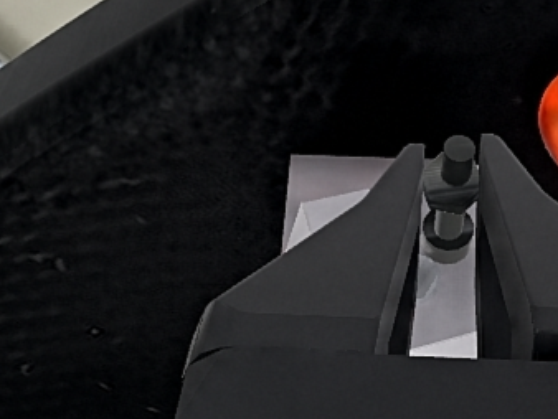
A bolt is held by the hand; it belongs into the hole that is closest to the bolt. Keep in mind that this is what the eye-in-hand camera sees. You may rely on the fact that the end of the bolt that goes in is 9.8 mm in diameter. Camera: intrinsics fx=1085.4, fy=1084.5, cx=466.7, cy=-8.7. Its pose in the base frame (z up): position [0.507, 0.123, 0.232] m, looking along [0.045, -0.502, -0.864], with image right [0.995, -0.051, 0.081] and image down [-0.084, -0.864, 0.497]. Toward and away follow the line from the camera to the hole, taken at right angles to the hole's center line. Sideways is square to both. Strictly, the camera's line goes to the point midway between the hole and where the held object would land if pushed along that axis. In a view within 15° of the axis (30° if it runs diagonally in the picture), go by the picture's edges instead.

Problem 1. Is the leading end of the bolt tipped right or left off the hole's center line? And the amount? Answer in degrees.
Right, 11°

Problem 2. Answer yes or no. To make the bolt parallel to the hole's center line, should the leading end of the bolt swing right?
No

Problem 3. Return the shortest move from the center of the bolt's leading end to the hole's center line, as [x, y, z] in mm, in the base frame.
[-1.4, 1.4, -2.2]

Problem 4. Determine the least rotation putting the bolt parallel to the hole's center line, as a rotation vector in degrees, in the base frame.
[4, 3, -10]

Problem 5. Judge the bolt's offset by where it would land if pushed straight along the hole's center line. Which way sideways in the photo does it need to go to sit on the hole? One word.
left

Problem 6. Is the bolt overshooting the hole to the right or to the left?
right

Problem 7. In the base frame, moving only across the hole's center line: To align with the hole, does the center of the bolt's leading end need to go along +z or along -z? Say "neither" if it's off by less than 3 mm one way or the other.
neither

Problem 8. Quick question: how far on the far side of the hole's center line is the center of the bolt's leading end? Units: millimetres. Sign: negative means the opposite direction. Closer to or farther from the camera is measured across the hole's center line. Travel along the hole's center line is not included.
-1

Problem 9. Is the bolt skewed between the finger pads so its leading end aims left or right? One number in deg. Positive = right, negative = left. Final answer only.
-2

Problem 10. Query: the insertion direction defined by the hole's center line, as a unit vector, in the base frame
[-0.28, -0.89, -0.37]

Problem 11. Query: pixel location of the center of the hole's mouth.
[412, 275]

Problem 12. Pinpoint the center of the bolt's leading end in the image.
[446, 243]

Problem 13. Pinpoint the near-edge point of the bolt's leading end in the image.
[434, 263]

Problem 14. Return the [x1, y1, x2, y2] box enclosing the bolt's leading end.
[421, 220, 471, 266]

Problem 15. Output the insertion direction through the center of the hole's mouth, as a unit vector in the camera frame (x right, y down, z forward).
[-0.26, 0.60, 0.75]

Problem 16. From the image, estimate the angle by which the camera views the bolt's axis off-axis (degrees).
29°

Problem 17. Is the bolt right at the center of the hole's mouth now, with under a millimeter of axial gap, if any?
No

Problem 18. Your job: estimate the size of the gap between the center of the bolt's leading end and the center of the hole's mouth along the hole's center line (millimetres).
21 mm

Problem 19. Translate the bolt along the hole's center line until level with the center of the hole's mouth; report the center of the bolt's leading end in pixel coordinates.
[420, 287]

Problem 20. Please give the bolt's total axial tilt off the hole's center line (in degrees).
11°
